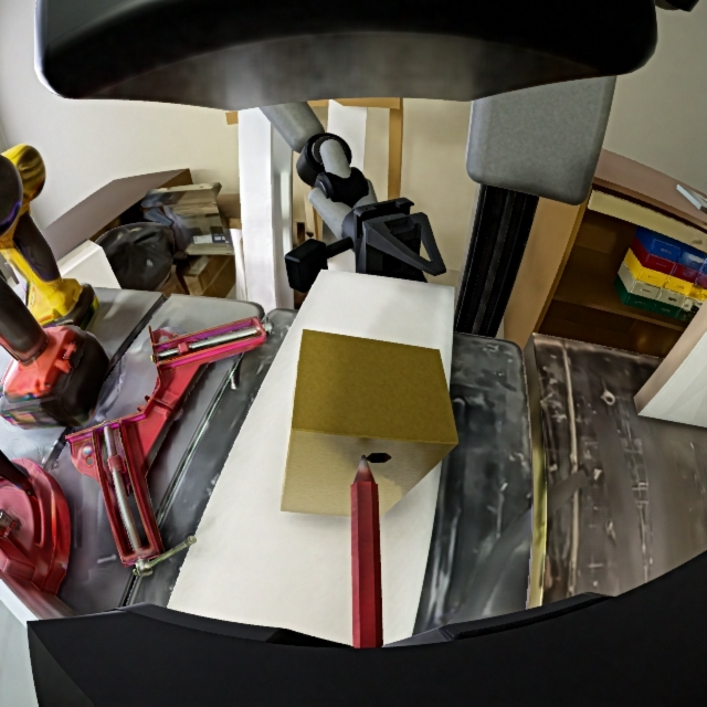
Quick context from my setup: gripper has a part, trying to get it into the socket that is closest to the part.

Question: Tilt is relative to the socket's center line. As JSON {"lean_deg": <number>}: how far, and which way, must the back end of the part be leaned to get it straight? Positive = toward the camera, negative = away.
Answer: {"lean_deg": 6}
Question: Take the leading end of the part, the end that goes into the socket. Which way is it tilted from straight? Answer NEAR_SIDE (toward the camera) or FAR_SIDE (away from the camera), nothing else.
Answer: NEAR_SIDE
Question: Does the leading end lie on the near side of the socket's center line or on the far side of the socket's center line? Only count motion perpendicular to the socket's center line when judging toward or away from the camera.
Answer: near side
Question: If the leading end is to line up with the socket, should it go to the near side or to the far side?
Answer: far side
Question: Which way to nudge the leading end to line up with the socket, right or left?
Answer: right
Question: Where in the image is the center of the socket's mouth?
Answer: (378, 458)
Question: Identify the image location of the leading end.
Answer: (363, 454)
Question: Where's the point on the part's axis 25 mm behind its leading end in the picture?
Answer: (365, 532)
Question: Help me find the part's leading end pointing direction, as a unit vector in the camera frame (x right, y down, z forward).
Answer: [-0.01, -0.81, 0.59]
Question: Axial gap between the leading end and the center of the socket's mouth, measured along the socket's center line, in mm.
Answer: 1 mm
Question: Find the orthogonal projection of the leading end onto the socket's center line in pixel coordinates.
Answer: (378, 461)
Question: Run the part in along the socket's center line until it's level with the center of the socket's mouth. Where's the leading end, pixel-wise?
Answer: (363, 450)
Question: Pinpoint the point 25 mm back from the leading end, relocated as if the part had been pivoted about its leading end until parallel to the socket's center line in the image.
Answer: (365, 531)
